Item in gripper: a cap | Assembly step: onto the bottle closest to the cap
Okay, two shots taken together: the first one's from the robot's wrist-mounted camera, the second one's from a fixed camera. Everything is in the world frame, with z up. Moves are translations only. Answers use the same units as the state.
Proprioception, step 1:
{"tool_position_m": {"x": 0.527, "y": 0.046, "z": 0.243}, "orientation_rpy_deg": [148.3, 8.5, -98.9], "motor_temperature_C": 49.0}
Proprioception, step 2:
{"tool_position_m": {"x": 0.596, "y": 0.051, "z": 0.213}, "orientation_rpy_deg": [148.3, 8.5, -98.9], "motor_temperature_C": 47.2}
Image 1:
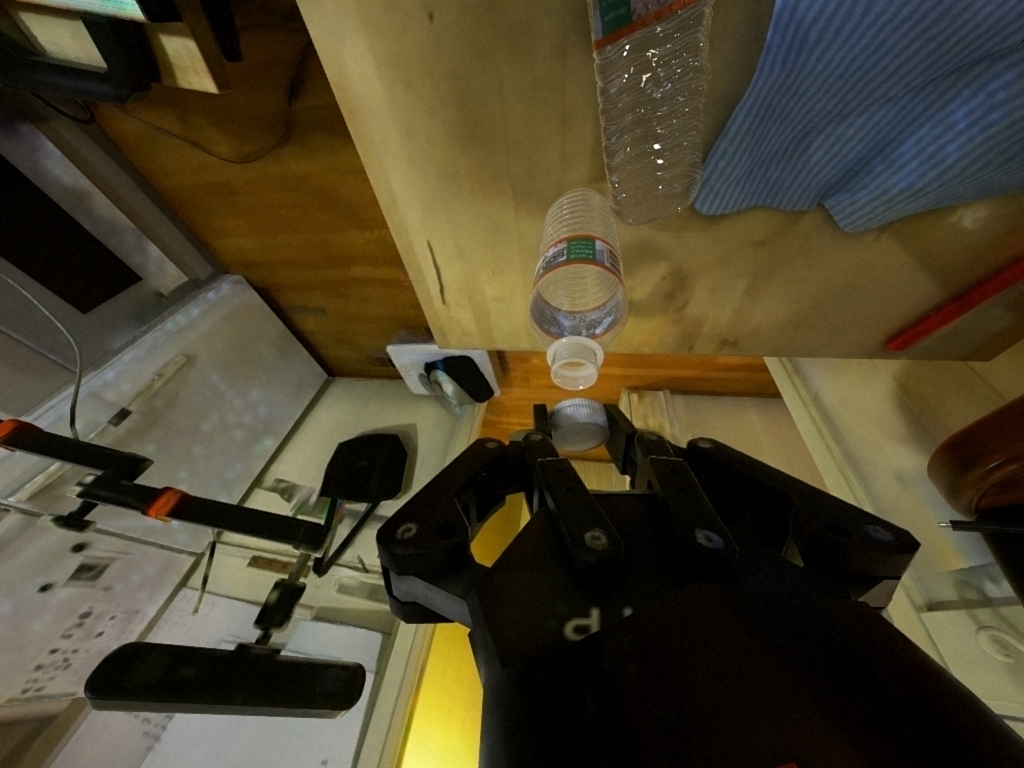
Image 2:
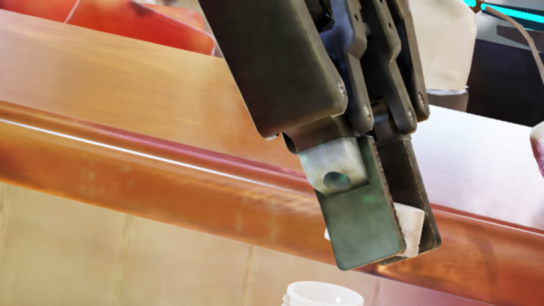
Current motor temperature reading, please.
47.2 C
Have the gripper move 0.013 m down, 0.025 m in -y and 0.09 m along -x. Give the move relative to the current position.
{"x": -0.090, "y": -0.025, "z": -0.013}
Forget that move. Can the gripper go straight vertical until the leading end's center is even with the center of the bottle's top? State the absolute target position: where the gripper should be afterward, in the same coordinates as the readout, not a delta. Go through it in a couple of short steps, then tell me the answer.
Now at {"x": 0.596, "y": 0.051, "z": 0.213}
Move by {"x": 0.000, "y": 0.000, "z": -0.018}
x: 0.596 + 0.000 = 0.596
y: 0.051 + 0.000 = 0.051
z: 0.213 - 0.018 = 0.195
Answer: {"x": 0.596, "y": 0.051, "z": 0.195}
